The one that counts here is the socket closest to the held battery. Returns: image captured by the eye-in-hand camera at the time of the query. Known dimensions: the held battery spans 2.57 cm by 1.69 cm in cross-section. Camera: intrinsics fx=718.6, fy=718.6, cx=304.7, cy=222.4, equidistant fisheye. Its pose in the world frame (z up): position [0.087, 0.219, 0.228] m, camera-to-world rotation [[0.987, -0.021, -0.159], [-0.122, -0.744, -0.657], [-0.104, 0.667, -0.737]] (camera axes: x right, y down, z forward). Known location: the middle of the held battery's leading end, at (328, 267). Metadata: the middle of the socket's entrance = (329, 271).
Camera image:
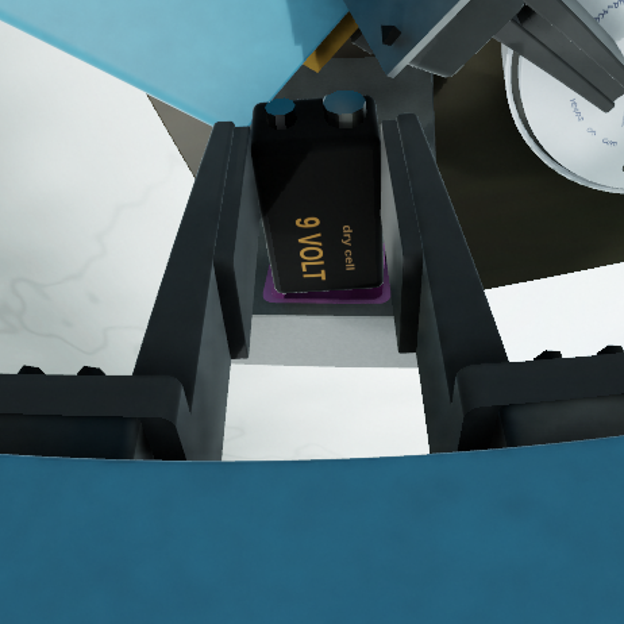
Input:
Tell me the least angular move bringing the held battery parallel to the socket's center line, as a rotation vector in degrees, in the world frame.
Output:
[-3, 0, 2]
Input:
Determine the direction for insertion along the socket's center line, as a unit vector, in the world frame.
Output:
[0.00, -1.00, 0.00]
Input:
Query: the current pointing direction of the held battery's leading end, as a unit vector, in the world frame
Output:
[-0.04, -1.00, -0.06]
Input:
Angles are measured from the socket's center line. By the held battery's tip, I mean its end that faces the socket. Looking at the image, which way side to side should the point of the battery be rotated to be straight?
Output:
Right
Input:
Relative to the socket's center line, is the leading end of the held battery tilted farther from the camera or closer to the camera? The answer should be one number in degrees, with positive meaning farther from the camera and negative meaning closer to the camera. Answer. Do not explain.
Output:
3.5
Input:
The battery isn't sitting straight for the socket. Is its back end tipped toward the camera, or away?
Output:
Toward
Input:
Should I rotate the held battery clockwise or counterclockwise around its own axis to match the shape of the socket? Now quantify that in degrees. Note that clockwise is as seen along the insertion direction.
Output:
clockwise, 6.9 degrees
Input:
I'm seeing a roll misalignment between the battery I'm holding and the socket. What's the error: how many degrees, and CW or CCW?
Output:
6.9° CCW
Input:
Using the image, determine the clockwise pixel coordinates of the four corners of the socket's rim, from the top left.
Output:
(280, 246), (385, 246), (382, 299), (269, 298)
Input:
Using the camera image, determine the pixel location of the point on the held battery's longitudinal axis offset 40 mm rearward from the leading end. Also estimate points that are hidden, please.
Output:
(315, 136)
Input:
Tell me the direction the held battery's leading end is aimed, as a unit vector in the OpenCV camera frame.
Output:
[0.09, 0.71, 0.70]
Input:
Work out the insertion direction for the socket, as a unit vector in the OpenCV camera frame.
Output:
[0.12, 0.74, 0.66]
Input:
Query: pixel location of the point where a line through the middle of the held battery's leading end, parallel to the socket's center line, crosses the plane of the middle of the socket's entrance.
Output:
(329, 272)
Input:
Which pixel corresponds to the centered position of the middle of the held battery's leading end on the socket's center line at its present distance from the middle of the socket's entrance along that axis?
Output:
(328, 267)
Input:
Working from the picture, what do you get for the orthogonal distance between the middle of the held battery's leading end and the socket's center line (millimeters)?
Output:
0.1 mm
